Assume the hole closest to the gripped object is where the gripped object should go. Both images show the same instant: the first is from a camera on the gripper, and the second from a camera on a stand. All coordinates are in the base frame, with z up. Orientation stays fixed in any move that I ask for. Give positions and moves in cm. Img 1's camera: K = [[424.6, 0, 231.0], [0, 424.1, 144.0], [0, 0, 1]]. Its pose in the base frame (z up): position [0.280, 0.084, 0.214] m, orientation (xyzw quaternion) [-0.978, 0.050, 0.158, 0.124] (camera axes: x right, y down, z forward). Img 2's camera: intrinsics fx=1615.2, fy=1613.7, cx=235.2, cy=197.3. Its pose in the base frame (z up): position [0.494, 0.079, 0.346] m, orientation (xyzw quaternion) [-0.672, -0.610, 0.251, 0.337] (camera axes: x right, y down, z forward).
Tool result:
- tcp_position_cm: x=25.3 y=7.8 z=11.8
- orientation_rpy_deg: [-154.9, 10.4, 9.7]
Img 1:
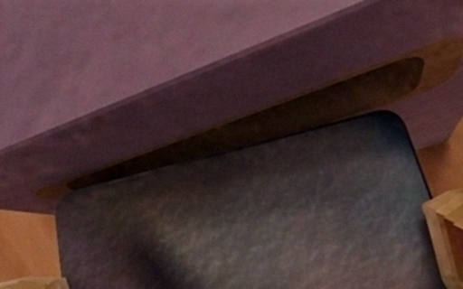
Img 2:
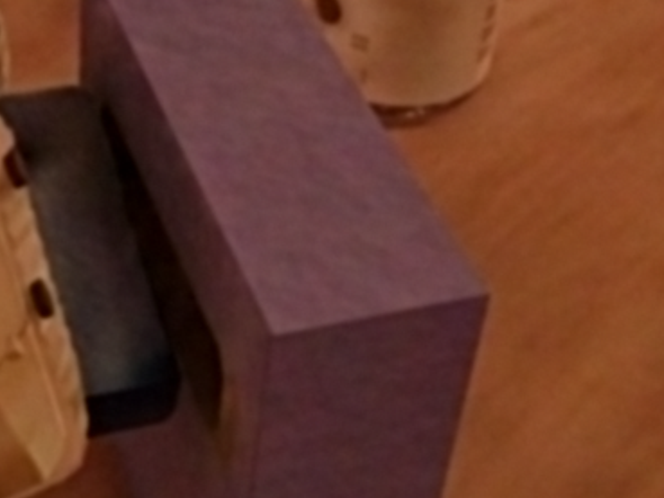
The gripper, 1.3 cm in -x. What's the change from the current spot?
x=-1.3 y=0.0 z=0.0
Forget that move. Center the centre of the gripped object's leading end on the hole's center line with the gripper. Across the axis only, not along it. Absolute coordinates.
x=25.7 y=7.9 z=11.7
